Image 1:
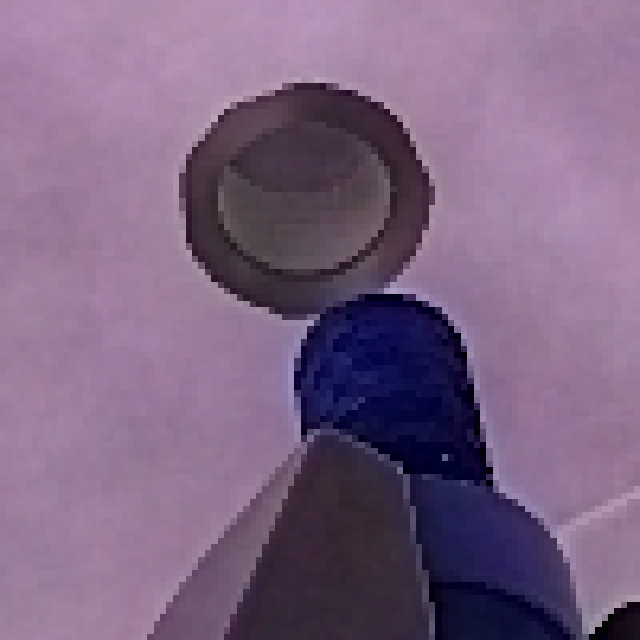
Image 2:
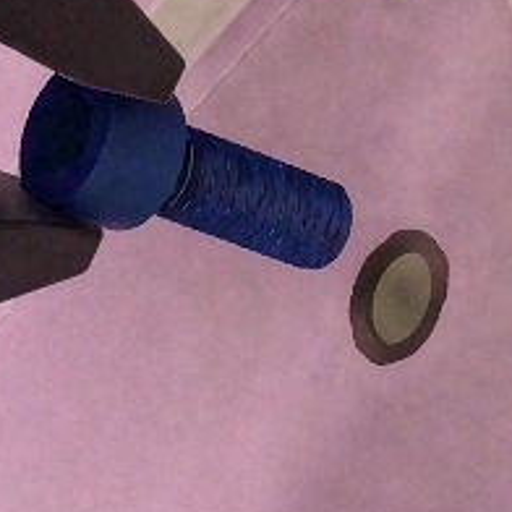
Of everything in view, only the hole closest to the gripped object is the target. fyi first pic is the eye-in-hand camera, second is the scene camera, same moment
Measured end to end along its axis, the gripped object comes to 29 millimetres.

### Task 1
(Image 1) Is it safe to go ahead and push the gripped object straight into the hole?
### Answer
No. Move the gripped object 0.0027 m left and 0.0029 m closer to the camera. Then slide it straight in.
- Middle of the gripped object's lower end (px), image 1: (379, 363)
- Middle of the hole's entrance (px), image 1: (305, 202)
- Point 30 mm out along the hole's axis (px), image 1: (338, 523)
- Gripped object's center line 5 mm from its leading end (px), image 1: (387, 417)
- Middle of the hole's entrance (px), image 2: (397, 296)
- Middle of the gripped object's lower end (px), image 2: (321, 226)
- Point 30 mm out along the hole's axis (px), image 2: (138, 211)
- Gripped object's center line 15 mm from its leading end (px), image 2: (189, 180)
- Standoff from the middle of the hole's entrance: 0.0119 m
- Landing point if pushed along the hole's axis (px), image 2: (419, 260)
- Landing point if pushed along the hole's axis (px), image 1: (364, 247)
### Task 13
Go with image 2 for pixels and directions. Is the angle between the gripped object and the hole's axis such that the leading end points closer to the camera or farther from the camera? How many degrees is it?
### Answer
0°
